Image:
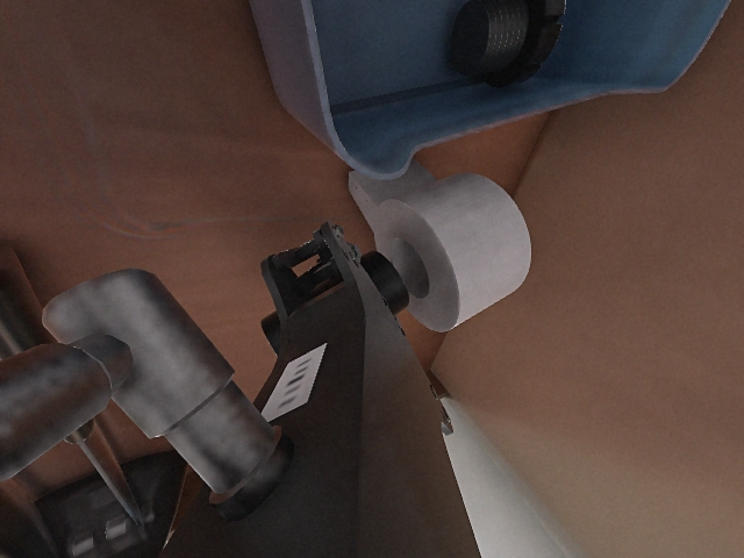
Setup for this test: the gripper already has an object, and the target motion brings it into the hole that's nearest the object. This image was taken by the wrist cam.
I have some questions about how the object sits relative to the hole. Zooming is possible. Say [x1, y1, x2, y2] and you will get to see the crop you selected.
[340, 190, 480, 330]
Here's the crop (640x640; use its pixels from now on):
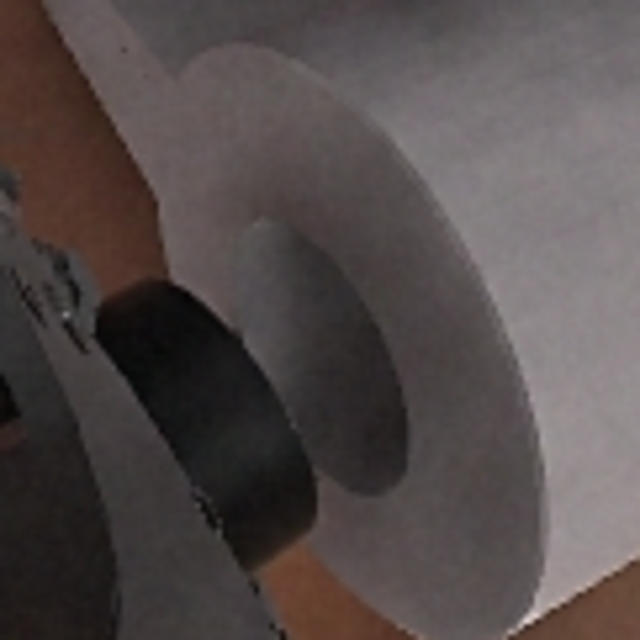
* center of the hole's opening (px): (313, 362)
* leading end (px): (218, 408)
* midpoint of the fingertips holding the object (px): (129, 462)
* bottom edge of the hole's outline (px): (379, 497)
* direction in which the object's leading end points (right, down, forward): [0.80, -0.52, 0.30]
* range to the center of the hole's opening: 17.1 cm
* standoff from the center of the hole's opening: 17.5 mm
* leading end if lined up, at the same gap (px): (211, 411)
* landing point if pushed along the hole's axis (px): (321, 358)
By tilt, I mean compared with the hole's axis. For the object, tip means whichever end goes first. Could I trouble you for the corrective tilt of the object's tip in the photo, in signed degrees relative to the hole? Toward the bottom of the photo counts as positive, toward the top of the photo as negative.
+7°
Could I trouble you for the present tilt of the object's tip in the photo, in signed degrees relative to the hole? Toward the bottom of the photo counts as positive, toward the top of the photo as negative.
-7°
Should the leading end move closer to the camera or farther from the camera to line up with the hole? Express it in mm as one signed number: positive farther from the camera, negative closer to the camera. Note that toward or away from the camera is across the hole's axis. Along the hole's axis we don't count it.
+2.9
